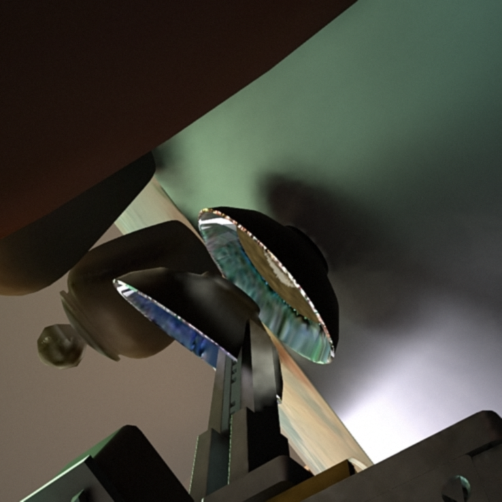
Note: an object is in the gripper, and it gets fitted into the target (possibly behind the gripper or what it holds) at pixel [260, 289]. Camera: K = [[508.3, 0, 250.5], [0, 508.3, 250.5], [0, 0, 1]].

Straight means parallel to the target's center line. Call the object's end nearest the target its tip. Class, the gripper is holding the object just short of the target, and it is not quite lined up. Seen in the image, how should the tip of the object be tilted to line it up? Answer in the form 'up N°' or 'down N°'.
down 14°
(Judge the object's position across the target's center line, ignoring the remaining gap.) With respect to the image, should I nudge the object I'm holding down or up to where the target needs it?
down
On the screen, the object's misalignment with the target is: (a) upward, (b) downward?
(a) upward
